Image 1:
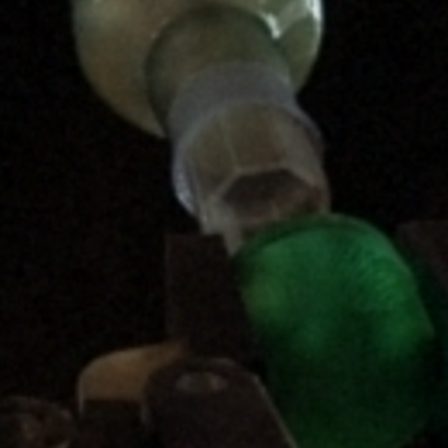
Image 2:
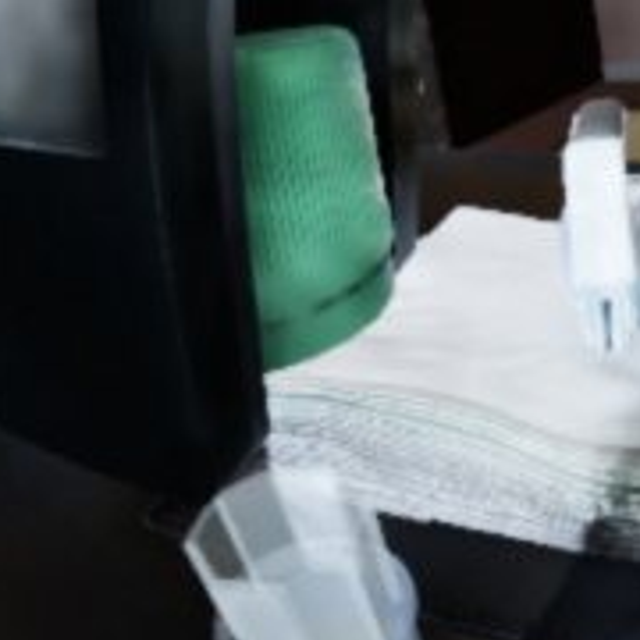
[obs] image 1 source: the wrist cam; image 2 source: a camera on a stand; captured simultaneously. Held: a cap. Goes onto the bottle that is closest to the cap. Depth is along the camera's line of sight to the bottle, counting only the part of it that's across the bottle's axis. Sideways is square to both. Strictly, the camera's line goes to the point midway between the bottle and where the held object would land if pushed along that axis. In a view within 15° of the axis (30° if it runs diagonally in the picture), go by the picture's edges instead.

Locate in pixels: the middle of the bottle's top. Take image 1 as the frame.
(266, 218)
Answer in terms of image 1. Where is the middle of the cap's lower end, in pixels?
(310, 295)
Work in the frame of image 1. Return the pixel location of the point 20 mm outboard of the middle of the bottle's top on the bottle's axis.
(294, 300)
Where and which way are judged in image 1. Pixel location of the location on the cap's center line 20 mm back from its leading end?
(341, 391)
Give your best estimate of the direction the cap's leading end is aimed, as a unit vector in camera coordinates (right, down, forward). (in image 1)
[-0.02, -0.44, 0.90]
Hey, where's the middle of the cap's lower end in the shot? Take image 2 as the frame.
(247, 303)
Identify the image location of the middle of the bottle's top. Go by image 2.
(275, 525)
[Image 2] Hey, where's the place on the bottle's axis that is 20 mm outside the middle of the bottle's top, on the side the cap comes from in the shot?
(214, 371)
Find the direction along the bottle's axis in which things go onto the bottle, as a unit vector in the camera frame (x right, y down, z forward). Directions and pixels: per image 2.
[0.21, 0.94, 0.27]
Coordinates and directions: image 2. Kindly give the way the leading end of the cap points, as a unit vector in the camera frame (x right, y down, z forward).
[0.16, 0.95, 0.26]
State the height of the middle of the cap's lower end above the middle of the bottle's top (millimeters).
27.3 mm
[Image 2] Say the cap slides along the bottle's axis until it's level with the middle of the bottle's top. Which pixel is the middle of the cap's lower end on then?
(327, 534)
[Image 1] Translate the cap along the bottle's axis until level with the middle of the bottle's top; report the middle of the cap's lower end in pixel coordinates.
(270, 183)
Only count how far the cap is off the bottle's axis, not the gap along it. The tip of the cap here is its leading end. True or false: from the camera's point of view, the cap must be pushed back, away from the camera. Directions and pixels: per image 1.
True
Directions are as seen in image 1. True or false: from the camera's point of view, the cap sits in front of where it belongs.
True
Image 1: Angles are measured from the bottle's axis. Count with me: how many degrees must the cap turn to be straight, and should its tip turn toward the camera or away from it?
3 degrees, toward the camera.
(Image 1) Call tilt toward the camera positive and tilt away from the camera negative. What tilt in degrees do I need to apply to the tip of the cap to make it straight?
+3°
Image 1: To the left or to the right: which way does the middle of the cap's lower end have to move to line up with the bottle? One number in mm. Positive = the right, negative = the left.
-2.2
